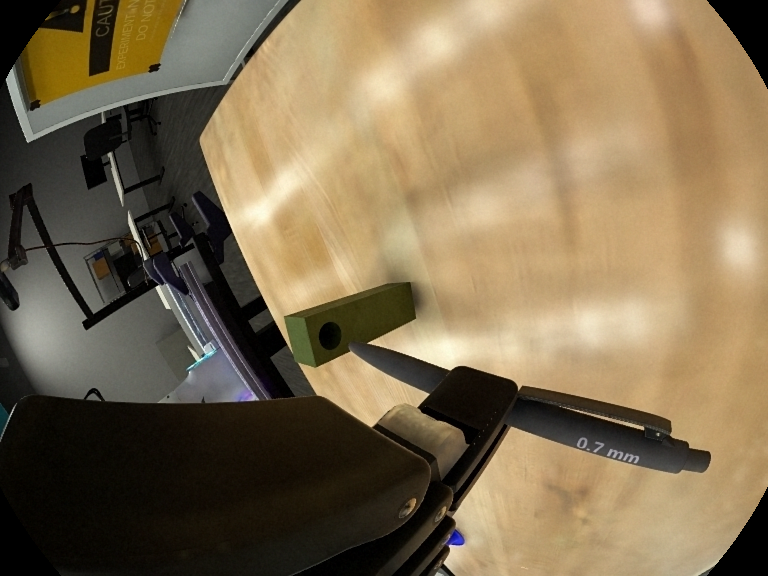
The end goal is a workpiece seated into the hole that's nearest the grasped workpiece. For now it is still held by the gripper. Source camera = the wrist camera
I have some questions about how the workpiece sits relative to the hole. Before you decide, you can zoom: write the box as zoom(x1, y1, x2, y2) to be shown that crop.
zoom(290, 300, 400, 410)
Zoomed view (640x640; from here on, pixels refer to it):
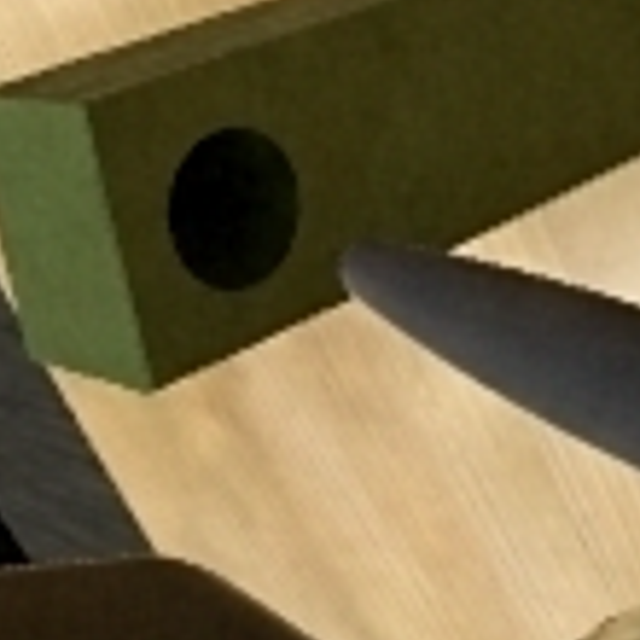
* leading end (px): (357, 264)
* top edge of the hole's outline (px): (247, 127)
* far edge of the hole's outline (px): (299, 218)
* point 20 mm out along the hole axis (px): (406, 230)
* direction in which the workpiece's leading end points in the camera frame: [-0.72, -0.14, 0.68]
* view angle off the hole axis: 37°
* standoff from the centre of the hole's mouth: 12.5 mm
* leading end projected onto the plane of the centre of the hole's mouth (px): (255, 248)

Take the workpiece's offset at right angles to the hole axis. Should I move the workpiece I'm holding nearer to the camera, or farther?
I should move it nearer.

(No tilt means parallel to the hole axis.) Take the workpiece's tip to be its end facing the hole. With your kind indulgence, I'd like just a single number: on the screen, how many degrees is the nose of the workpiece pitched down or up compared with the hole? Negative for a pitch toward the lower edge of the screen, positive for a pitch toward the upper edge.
+11°

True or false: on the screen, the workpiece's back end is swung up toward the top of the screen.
False
